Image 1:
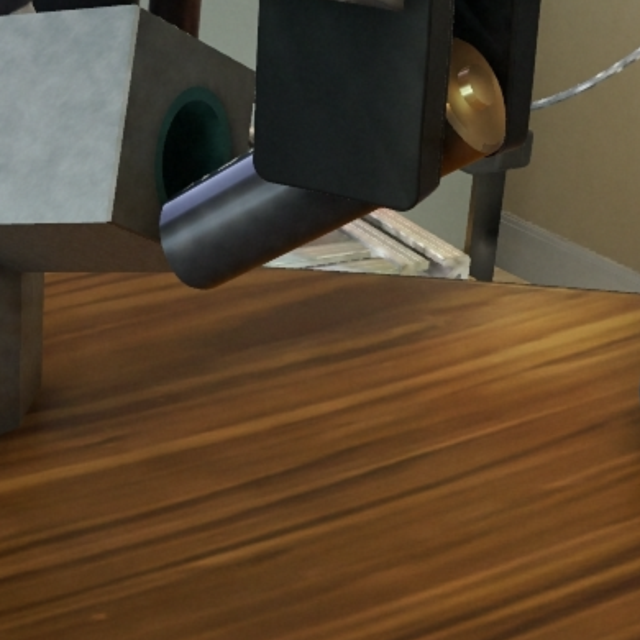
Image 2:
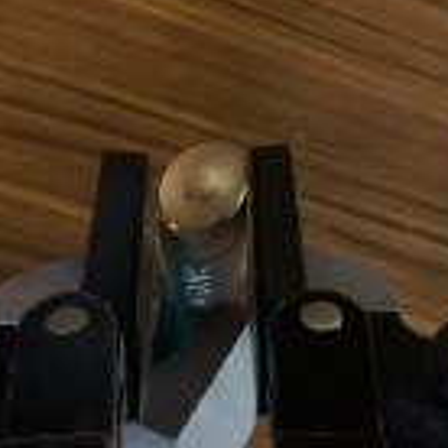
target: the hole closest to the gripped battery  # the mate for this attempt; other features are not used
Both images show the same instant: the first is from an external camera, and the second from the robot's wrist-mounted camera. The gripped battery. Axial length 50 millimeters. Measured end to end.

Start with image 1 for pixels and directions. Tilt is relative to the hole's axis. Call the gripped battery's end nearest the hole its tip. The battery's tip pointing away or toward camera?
away

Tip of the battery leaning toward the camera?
No

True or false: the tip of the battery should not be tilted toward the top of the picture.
False

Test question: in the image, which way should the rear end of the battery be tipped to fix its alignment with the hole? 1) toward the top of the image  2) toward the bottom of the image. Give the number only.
2

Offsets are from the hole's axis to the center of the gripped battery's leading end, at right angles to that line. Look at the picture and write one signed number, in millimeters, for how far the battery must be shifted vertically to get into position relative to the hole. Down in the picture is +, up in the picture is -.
-11 mm

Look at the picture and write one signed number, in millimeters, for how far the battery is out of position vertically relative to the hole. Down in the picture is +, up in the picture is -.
+11 mm

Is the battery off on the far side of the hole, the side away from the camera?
No

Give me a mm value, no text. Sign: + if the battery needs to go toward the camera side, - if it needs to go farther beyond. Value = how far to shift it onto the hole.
-8

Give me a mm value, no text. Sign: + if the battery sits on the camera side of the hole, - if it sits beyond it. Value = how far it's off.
8
